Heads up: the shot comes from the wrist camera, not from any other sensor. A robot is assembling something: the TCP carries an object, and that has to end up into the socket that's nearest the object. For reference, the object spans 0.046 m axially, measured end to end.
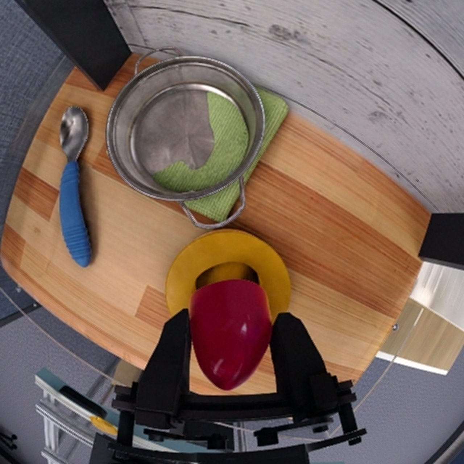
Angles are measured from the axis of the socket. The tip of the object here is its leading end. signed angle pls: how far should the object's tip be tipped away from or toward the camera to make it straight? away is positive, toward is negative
+32°
